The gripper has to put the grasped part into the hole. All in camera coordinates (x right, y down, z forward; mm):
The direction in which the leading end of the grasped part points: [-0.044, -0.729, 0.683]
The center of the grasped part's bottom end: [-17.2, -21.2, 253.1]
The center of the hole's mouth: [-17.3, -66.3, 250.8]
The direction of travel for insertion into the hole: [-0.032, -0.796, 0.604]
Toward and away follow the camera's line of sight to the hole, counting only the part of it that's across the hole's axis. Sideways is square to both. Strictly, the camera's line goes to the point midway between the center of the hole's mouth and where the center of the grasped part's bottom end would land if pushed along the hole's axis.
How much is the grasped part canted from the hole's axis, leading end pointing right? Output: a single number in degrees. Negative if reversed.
0
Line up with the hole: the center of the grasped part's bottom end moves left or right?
Left
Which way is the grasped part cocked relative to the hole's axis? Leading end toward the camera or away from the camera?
Away
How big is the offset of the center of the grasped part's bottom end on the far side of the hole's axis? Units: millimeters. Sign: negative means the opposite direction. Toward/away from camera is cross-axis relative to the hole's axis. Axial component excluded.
29
